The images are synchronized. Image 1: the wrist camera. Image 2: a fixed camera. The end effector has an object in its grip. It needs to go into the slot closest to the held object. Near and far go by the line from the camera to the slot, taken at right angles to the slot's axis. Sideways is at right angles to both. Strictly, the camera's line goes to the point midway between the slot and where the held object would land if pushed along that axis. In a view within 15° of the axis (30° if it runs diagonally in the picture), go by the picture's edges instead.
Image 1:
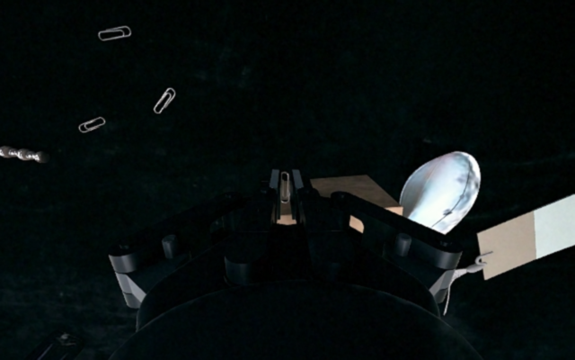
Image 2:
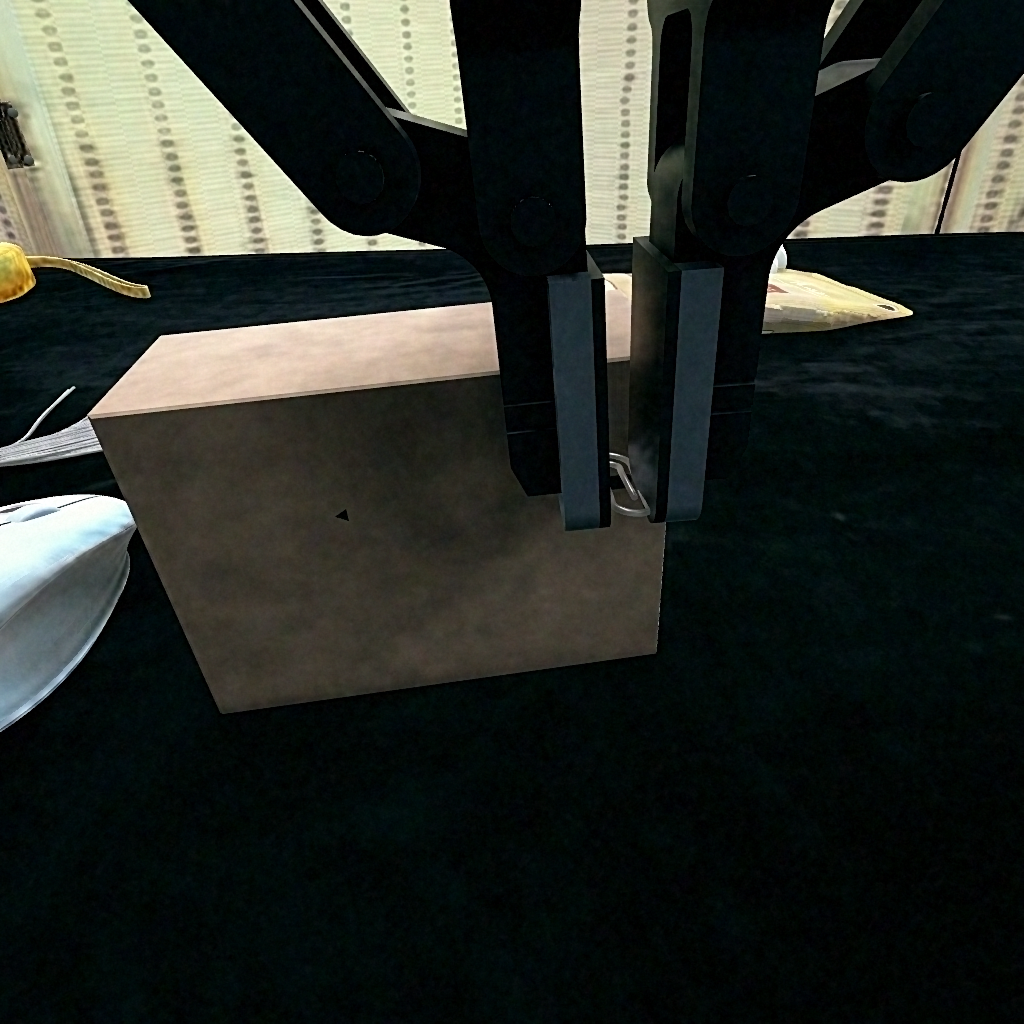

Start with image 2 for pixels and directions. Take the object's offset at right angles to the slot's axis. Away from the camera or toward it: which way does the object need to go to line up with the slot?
away
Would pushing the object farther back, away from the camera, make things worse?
No
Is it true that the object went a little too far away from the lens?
No
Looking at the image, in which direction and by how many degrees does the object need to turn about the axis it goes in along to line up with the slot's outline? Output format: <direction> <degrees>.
counterclockwise 10
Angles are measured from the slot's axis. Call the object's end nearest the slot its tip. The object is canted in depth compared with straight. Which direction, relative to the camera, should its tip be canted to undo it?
Toward the camera
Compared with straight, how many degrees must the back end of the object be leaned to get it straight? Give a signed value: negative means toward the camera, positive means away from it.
+13°
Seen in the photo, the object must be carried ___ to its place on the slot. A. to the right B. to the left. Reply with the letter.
B
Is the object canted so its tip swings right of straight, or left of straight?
Right
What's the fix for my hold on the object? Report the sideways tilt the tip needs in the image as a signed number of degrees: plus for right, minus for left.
-2°
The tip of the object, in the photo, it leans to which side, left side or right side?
right
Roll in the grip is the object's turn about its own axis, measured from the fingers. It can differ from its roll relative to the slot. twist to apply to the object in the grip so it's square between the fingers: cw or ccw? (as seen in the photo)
ccw
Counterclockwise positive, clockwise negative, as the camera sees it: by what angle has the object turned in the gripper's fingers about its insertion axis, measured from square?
-11°
